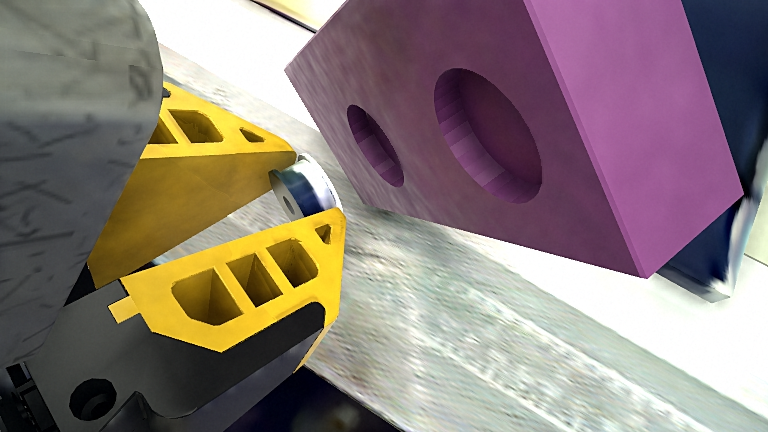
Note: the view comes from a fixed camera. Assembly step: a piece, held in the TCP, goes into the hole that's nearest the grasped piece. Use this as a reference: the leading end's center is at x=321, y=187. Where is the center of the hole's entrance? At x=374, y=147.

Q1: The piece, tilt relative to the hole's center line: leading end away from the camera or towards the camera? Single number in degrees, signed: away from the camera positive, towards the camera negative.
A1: +5.5
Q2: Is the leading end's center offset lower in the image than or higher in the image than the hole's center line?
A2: Lower
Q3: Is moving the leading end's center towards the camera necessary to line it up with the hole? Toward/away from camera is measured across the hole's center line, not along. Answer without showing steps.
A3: Yes
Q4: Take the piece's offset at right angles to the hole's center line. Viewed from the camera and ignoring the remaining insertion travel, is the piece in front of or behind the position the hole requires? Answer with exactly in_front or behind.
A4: behind
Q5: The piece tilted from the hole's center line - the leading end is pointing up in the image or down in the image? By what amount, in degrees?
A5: 3.0° down
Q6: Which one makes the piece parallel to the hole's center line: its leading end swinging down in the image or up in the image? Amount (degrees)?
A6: 3.0° up
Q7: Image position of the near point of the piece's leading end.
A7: x=330, y=181
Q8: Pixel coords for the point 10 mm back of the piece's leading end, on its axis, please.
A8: x=291, y=204
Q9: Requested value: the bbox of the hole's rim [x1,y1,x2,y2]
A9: [347, 104, 403, 187]
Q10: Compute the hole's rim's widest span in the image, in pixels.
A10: 96
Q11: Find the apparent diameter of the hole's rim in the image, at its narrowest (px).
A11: 29
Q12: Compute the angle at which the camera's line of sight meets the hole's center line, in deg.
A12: 72.4
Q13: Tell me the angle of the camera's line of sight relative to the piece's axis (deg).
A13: 74.8
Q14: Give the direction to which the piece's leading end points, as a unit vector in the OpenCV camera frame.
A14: [0.80, -0.50, 0.34]
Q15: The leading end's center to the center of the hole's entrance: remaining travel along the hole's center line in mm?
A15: 19 mm
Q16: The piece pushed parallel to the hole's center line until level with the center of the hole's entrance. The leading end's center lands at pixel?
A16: x=374, y=153
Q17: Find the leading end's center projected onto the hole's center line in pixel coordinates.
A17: x=320, y=182
